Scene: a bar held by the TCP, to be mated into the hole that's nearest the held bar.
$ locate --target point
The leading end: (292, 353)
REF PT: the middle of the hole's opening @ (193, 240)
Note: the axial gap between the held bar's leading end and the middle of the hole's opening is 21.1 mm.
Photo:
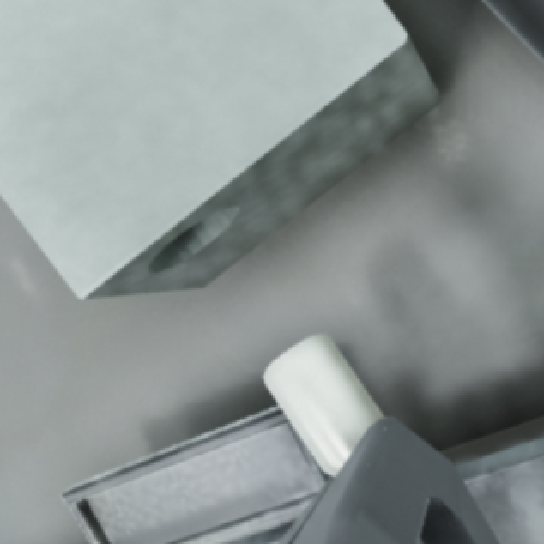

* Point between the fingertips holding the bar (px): (391, 472)
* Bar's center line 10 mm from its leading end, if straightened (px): (334, 409)
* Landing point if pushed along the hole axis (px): (203, 233)
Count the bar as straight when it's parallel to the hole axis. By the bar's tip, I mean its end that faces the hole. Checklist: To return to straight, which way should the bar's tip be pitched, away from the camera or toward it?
The tip should be pitched 8° toward the camera.
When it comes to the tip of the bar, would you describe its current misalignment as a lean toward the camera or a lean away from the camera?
Away
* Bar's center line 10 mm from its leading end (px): (332, 410)
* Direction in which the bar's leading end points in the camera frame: [-0.58, -0.80, 0.11]
